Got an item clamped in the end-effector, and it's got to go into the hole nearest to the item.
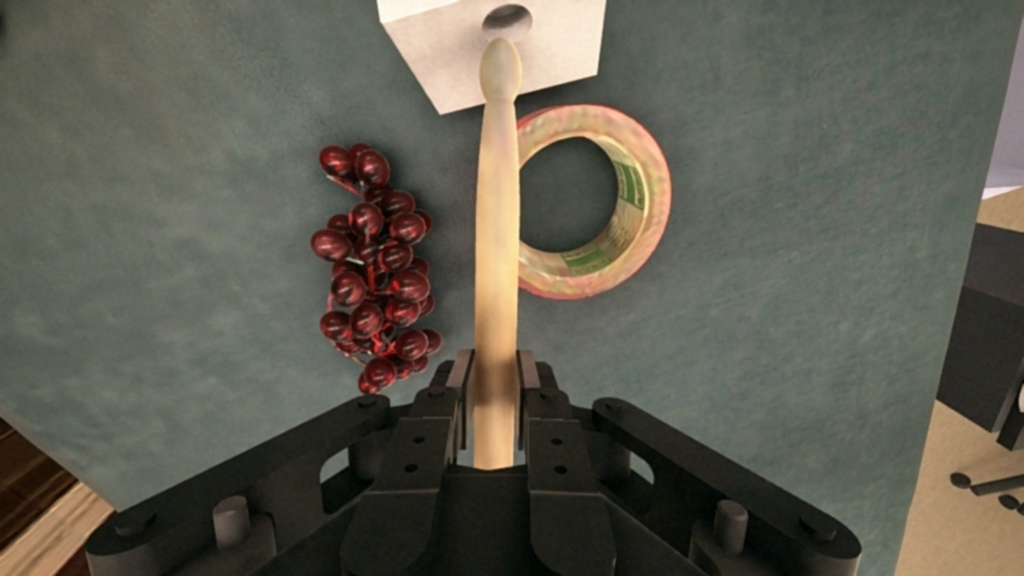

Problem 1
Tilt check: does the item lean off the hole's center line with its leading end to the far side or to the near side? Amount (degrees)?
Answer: near side, 13.8°
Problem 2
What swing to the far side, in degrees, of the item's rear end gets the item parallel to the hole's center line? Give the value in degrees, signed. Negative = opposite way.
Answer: -13.8
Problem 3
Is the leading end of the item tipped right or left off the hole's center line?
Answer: right
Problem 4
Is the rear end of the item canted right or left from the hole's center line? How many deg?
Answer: left, 12.7°
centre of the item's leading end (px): (500, 38)
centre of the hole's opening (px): (507, 25)
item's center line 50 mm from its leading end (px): (498, 186)
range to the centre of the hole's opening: 16.2 cm
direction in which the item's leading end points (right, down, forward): [0.02, -0.99, -0.17]
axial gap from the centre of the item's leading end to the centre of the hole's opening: 4.6 mm
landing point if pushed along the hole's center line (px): (498, 26)
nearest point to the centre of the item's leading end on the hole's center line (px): (509, 37)
